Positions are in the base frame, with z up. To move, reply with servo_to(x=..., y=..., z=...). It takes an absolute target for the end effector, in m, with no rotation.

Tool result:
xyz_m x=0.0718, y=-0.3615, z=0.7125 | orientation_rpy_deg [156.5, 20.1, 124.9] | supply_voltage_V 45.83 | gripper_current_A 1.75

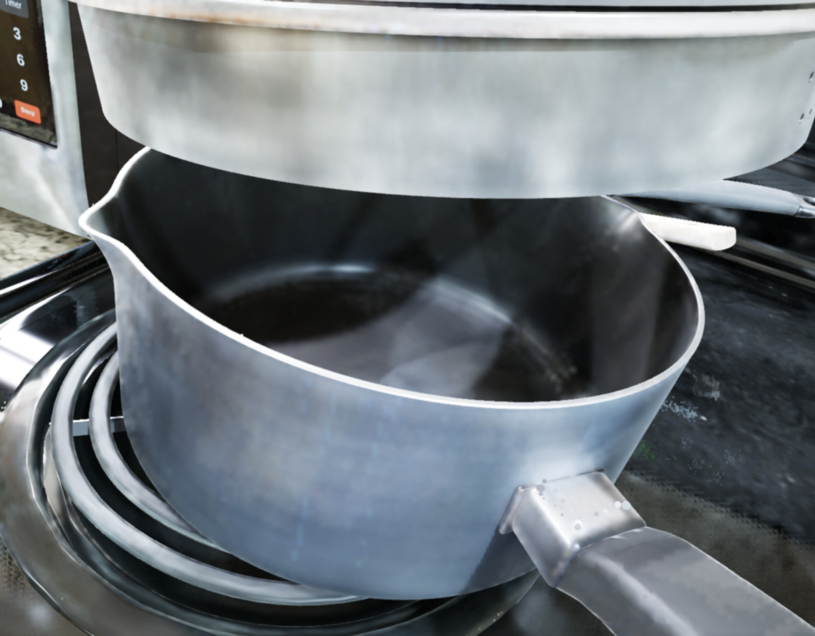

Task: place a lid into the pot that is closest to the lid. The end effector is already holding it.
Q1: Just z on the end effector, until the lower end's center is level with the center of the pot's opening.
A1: servo_to(x=0.0718, y=-0.3615, z=0.6645)
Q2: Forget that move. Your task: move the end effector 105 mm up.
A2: servo_to(x=0.0718, y=-0.3615, z=0.8175)
